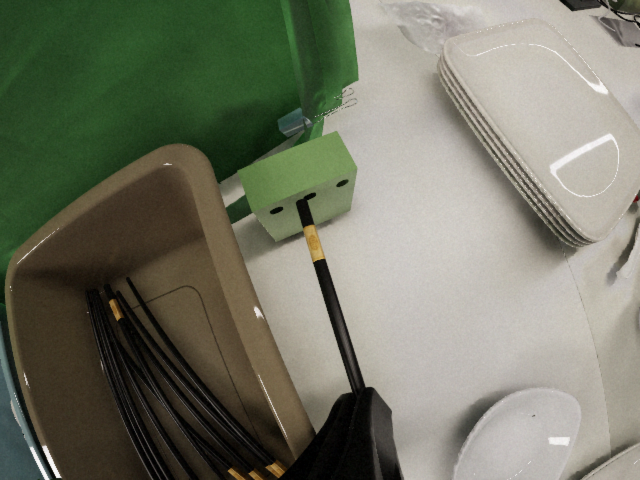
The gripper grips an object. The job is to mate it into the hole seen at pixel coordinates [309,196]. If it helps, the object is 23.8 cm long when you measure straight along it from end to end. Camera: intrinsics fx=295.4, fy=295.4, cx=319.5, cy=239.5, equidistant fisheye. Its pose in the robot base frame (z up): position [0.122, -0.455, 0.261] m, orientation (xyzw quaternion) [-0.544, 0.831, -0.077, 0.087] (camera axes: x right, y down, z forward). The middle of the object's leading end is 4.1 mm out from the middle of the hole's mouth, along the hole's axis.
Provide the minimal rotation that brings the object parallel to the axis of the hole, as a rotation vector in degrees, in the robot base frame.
[0, -8, 6]
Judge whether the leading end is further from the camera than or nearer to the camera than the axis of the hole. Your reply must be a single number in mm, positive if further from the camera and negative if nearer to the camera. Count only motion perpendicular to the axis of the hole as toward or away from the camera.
-9.0
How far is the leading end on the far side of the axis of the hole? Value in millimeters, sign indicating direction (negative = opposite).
-9.0
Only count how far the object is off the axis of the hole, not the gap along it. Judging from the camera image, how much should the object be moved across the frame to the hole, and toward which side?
5.6 mm toward the right
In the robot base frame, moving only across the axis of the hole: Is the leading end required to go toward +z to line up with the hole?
No
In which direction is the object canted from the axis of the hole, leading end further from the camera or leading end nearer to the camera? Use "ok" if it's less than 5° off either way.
Further
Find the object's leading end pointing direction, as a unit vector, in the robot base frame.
[0.98, -0.11, -0.14]
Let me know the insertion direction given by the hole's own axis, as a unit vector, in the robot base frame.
[1.00, 0.00, 0.00]
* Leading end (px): (301,201)
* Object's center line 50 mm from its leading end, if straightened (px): (337,283)
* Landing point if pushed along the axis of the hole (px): (298,195)
